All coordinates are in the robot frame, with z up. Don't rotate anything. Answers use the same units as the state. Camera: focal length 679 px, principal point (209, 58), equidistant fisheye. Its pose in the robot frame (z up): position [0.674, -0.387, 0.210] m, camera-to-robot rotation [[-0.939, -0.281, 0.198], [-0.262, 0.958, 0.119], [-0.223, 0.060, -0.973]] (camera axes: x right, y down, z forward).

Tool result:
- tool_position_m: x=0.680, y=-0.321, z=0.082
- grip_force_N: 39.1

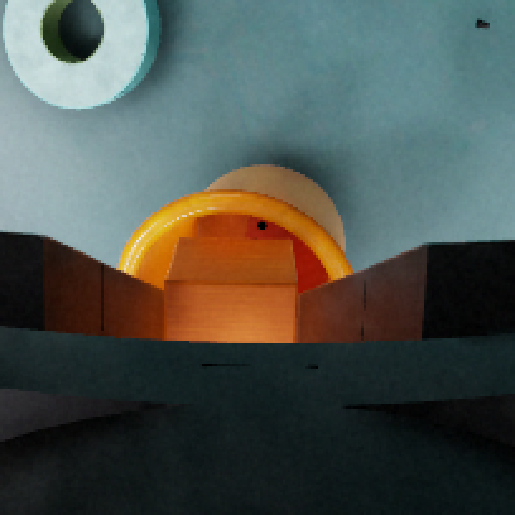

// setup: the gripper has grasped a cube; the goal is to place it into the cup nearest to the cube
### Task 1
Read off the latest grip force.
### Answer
39.1 N
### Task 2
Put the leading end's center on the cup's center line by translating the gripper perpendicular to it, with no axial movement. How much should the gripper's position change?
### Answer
x=-0.001, y=0.008, z=0.000
